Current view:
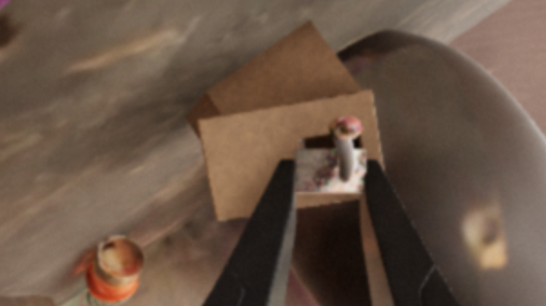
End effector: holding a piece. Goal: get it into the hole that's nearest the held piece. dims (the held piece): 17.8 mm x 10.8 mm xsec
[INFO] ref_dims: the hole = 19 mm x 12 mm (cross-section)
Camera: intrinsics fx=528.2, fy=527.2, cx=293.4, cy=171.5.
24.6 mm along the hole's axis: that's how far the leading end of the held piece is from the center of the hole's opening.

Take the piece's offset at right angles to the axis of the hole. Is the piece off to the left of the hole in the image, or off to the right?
It's off to the left.
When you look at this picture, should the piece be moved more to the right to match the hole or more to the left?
right
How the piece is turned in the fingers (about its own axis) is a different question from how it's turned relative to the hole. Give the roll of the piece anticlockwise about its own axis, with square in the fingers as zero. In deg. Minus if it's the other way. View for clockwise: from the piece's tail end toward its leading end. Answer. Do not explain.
0.1
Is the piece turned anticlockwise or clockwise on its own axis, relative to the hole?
Clockwise
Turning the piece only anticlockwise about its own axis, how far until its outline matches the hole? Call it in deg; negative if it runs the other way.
9.9
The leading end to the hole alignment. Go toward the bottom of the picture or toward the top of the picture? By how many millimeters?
Up, 3.0 mm
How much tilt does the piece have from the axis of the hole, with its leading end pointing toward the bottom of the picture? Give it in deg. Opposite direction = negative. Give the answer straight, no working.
12.7
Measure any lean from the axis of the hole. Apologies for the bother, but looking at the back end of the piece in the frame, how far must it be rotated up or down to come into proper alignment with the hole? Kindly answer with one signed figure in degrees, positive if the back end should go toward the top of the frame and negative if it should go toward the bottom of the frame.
-12.7°
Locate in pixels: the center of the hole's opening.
(332, 152)
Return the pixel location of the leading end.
(328, 173)
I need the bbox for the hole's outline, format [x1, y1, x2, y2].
[299, 128, 365, 176]
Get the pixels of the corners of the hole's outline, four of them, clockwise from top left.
(299, 138), (359, 128), (365, 166), (306, 176)
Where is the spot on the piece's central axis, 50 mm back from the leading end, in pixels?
(345, 151)
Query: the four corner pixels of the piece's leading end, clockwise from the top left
(295, 153), (361, 153), (361, 193), (295, 193)
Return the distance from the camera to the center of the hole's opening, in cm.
16.6 cm
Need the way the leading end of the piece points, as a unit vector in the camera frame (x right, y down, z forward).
[0.01, 0.08, 1.00]
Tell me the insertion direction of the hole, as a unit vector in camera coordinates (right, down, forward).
[0.06, -0.14, 0.99]
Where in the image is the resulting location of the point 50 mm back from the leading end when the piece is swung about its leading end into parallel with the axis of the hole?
(329, 214)
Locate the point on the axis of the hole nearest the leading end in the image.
(333, 162)
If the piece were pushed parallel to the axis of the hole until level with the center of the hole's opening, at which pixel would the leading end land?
(328, 162)
